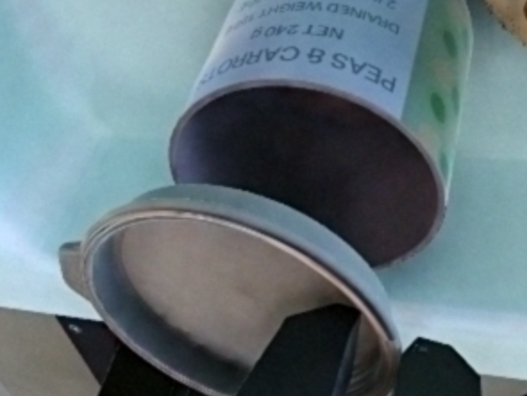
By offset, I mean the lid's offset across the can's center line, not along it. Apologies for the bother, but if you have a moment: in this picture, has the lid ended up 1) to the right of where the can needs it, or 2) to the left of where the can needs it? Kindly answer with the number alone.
2
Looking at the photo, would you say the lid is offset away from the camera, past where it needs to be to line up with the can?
No
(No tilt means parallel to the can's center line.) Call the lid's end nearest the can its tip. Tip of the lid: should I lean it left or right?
Left.
